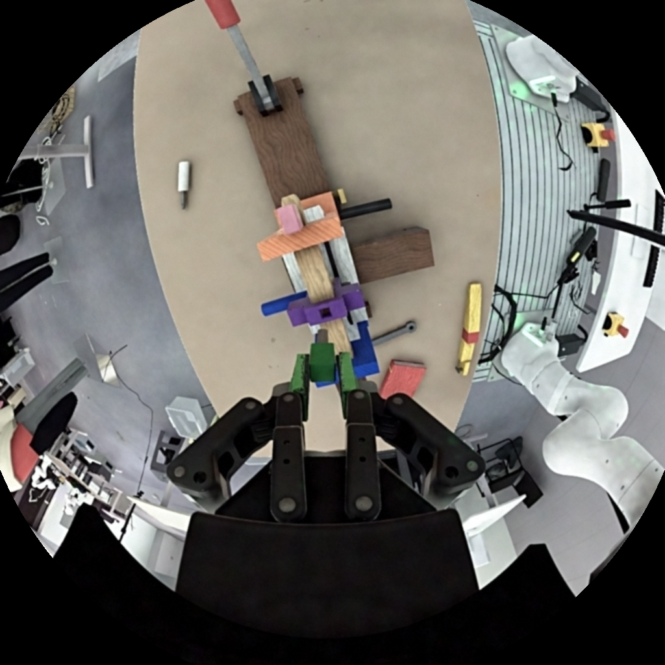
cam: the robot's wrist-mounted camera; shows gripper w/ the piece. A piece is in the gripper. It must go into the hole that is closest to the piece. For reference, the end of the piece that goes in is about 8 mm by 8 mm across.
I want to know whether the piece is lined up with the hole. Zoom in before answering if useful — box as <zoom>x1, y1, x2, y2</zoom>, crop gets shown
<zoom>270, 290, 370, 390</zoom>
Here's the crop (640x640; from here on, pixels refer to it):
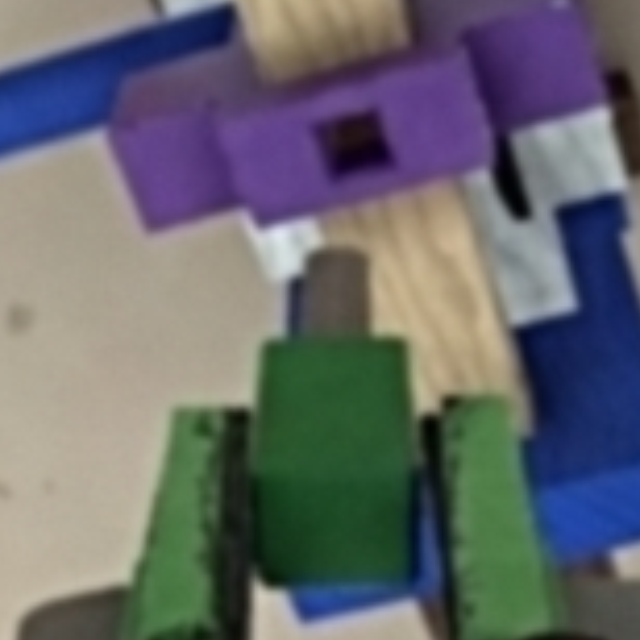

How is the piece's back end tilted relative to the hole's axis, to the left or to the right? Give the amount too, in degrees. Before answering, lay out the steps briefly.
Leading end at (337, 263)
50 mm back along its center line: (336, 522)
If it were straight, that would be at (332, 524)
The difference has a component of 3.5 px to the right
At about 10.52 px/mm, that's 3.5 / 10.52 = 0.3 mm
Its back end leans asin(0.3 / 50) = 0° that way
Answer: 0 degrees

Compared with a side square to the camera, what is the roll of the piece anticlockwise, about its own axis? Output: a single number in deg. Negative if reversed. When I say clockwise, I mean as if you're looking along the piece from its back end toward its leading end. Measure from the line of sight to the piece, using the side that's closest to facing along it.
3

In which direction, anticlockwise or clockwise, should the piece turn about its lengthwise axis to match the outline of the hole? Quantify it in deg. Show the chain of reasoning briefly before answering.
Across its leading end, its midline runs from (313, 264) to (361, 262)
Matched to the hole, that would run from (314, 269) to (360, 256)
So it's rolled about 16° clockwise
Answer: 16 degrees anticlockwise

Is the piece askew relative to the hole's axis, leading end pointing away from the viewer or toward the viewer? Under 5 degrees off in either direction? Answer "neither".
neither

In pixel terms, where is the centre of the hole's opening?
(355, 145)

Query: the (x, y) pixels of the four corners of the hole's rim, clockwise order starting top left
(313, 125), (377, 107), (396, 165), (333, 182)

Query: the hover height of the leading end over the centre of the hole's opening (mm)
33.4

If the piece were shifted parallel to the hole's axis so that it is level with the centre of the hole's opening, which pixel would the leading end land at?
(340, 145)

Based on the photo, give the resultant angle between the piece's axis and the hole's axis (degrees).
0
